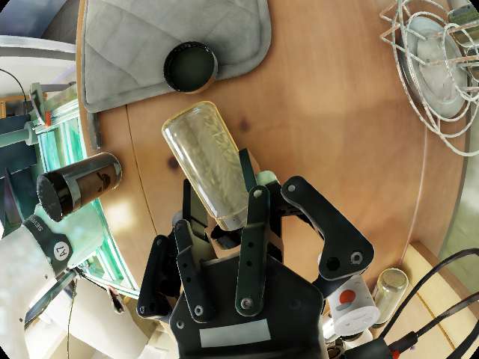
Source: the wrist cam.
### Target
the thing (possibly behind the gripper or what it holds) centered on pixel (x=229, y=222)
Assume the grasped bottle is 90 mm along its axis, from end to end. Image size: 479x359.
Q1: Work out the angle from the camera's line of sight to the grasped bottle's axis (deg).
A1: 65 degrees
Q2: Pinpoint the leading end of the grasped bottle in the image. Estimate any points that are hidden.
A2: (241, 214)
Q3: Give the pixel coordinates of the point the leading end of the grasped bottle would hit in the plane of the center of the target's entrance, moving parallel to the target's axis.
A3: (244, 219)
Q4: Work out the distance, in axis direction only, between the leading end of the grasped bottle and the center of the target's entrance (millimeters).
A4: 4.7 mm
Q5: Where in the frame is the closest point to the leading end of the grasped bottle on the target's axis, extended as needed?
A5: (226, 218)
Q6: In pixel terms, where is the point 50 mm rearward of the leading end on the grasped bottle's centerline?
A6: (210, 160)
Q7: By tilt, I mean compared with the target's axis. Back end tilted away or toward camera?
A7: toward
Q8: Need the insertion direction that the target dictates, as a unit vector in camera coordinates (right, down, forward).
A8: [0.57, 0.80, 0.19]
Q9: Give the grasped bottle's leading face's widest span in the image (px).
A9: 50 px
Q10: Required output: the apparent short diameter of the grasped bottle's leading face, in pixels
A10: 21 px
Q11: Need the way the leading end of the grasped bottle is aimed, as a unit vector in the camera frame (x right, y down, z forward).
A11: [0.45, 0.85, 0.27]
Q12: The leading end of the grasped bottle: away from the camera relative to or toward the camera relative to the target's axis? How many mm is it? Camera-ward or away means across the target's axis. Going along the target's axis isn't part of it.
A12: Unclear from this view: somewhere between 27.0 mm toward and 15.0 mm toward. I'd look again from closer, or from another side.
